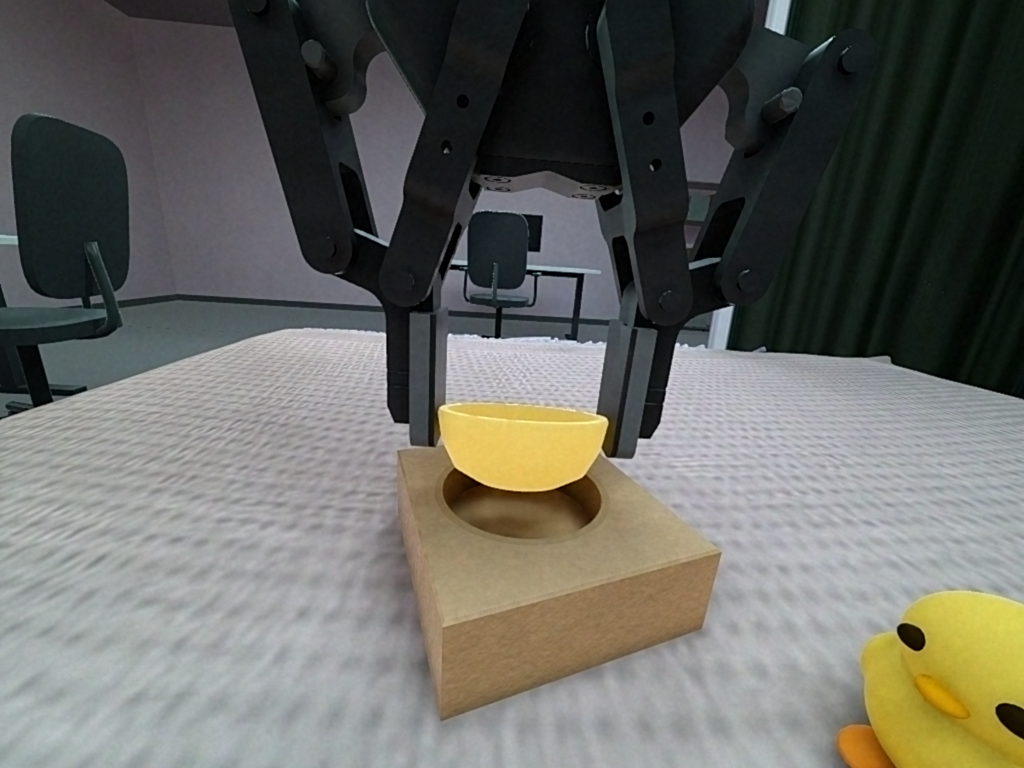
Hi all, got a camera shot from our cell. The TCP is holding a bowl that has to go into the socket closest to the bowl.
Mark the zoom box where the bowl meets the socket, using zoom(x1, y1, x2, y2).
zoom(390, 320, 660, 590)
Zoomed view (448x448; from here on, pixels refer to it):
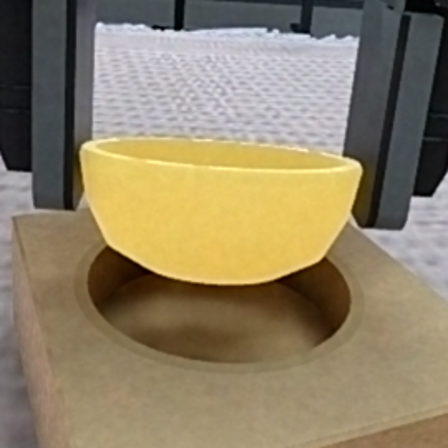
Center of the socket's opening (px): (218, 277)
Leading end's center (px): (212, 262)
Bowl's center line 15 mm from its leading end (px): (218, 179)
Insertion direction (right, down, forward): [-0.07, 0.95, 0.29]
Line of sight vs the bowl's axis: 75 degrees
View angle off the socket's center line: 59 degrees
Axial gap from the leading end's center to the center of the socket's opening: 4.1 mm
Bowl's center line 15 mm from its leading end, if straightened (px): (218, 185)
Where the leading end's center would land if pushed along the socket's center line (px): (210, 282)

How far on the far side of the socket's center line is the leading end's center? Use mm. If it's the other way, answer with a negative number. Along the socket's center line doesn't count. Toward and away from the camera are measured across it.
-1.8

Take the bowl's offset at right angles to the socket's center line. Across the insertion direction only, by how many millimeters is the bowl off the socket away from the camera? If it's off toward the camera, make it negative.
-1.8 mm

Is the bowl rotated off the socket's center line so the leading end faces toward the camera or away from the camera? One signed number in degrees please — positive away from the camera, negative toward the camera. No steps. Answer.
-15

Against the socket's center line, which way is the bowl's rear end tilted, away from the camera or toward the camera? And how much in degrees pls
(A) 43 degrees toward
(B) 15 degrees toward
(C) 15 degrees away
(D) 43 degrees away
C

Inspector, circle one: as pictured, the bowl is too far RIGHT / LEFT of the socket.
Left

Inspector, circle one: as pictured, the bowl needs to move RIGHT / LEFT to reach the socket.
Right
